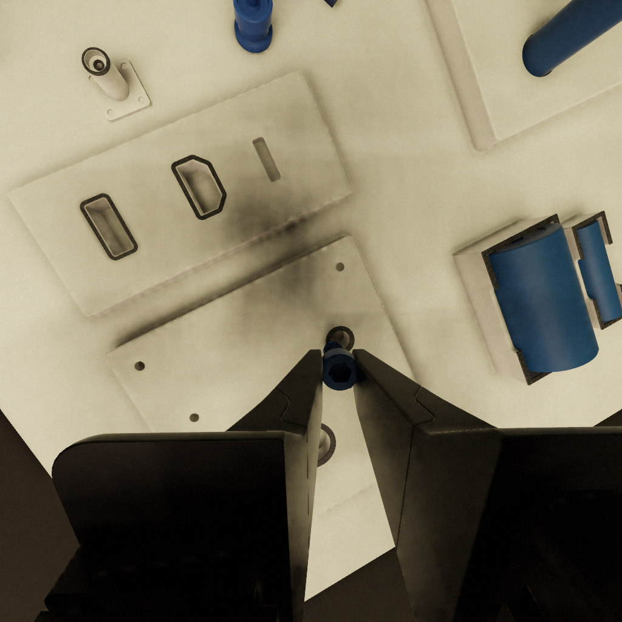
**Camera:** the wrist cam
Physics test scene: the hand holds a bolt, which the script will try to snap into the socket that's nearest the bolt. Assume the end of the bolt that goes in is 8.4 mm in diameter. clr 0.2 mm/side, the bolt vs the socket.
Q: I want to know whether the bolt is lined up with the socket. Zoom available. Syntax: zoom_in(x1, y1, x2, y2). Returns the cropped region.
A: zoom_in(280, 300, 380, 400)
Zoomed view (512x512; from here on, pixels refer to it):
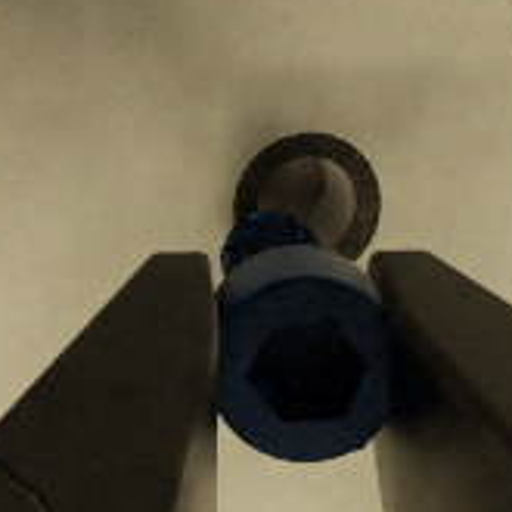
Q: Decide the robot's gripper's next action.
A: Swing the bolt's back end 9° to the right, pivoting on its leading end. Shift the bolt 4.2 mm to the right and 3.3 mm toward the top of the picture. Then guide it straight in.
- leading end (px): [269, 257]
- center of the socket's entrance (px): [307, 207]
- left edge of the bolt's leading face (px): [219, 257]
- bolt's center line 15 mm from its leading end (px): [285, 308]
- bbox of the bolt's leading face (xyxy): [219, 208, 320, 305]
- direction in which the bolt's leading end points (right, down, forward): [0.00, -0.12, 0.99]
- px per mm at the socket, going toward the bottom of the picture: 11.5
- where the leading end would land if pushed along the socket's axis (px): [259, 246]
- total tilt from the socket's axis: 9°
